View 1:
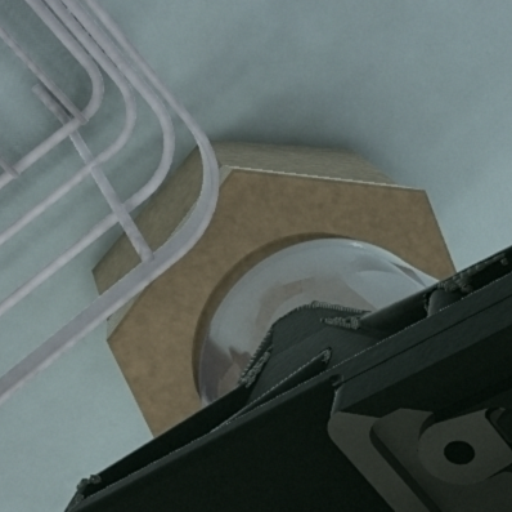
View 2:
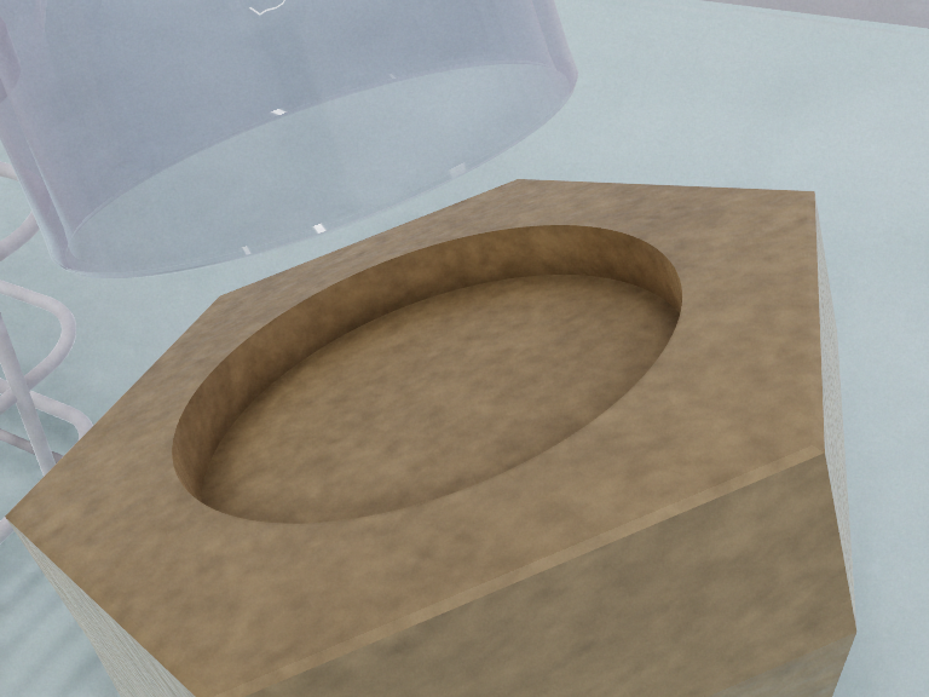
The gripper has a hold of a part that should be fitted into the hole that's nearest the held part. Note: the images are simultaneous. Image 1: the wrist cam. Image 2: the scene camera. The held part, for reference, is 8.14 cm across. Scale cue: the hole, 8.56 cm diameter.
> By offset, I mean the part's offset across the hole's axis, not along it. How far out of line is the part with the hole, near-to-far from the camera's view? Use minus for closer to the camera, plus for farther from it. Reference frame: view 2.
+4.1 mm
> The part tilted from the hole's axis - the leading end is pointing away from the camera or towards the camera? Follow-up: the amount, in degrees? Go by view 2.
1° towards
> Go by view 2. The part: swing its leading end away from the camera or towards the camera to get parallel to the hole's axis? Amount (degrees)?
1° away
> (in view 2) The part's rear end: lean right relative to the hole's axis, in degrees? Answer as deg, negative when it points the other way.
+1
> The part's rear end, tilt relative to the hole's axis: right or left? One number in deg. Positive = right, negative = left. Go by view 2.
+1
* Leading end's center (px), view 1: [328, 366]
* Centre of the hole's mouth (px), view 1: [312, 350]
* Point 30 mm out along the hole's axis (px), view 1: [334, 375]
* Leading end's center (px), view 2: [318, 157]
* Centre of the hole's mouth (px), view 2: [419, 346]
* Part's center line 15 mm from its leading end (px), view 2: [281, 60]
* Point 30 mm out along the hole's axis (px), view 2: [353, 177]
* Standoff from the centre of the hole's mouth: 33.8 mm
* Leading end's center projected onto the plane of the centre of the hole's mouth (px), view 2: [394, 345]
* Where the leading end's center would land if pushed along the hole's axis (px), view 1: [303, 339]
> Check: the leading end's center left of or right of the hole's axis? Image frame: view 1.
Left
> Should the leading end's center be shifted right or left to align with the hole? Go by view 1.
Right
